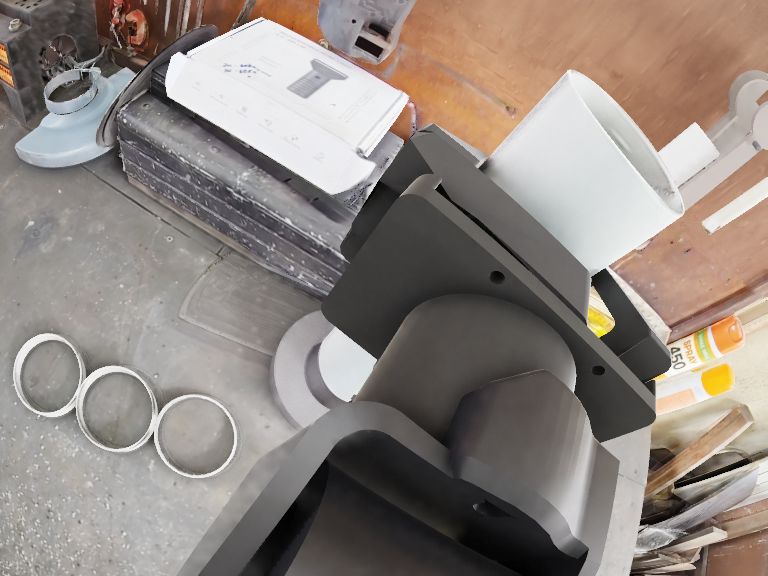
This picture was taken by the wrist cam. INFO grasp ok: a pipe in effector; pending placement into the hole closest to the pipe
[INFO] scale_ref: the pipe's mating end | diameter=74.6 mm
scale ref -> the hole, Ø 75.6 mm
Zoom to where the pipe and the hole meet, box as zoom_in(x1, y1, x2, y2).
zoom_in(250, 280, 440, 470)
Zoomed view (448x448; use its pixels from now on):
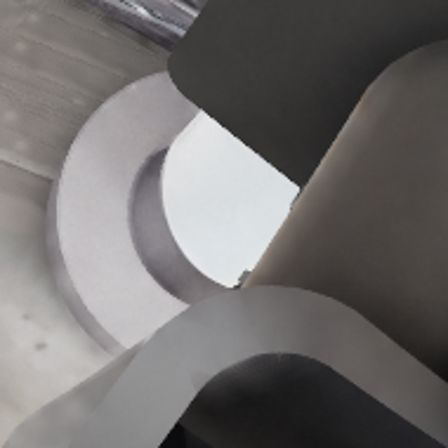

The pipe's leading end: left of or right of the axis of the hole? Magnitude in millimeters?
9.2 mm right

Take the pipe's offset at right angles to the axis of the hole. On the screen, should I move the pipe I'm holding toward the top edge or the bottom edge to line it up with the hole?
bottom

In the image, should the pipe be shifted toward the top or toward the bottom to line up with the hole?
Toward the bottom

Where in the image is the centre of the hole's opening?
[219, 218]

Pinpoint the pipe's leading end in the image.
[247, 199]

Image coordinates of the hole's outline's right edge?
[306, 228]

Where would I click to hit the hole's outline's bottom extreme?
[216, 311]

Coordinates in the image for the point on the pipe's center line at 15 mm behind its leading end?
[261, 189]

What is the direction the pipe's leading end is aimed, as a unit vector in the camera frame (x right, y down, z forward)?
[-0.43, 0.45, 0.79]

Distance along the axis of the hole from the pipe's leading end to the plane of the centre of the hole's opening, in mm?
6.5 mm

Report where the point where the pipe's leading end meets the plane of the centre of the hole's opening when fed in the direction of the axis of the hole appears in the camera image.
[241, 203]

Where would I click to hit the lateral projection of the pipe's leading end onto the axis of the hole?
[224, 214]
